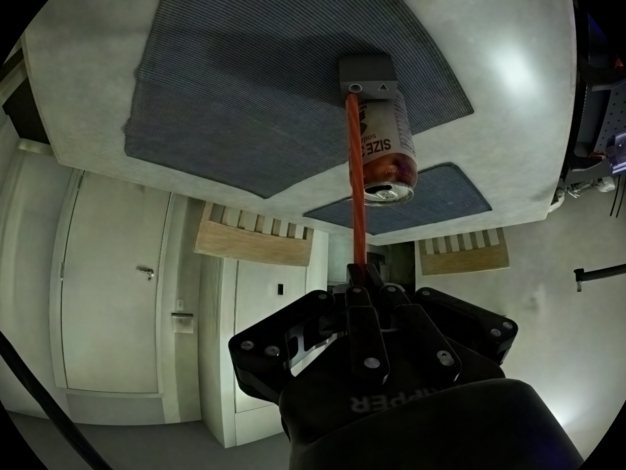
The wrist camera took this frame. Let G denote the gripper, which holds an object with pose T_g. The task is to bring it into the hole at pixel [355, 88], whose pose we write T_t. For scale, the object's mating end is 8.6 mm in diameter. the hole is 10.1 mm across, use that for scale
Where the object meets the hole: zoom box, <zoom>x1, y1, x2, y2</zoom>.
<zoom>310, 30, 410, 130</zoom>
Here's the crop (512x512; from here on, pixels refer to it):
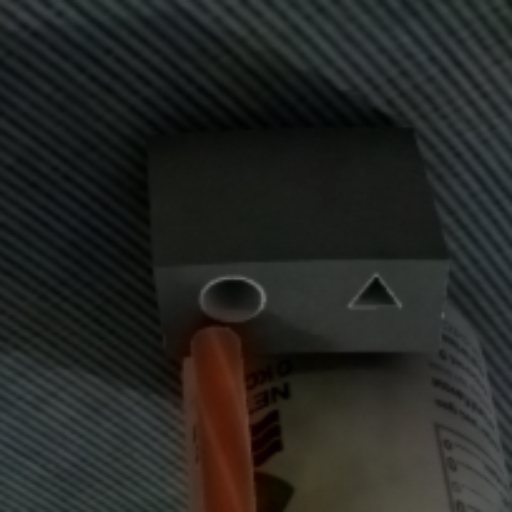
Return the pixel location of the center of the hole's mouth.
(232, 299)
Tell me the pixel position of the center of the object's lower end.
(215, 340)
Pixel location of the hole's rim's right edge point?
(262, 298)
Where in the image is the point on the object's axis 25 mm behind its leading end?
(224, 451)
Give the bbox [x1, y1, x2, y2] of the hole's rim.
[202, 278, 262, 320]
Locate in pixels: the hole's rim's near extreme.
(230, 278)
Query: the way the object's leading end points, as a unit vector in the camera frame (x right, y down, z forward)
[0.01, -0.99, 0.15]
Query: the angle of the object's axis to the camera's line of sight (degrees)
49°
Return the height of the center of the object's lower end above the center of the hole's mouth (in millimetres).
2.0 mm
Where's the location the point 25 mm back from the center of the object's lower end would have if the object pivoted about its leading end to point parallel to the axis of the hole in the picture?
(223, 444)
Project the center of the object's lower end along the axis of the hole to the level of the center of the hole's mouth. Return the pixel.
(214, 333)
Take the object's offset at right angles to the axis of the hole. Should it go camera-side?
Yes.
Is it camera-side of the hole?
No.
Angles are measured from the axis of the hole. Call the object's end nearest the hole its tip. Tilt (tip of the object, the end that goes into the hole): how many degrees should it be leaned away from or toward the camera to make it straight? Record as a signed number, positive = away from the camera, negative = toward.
5°
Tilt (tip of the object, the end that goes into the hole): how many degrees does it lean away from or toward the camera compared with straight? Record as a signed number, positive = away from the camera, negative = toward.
-5°
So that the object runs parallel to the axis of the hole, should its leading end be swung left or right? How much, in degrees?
0°
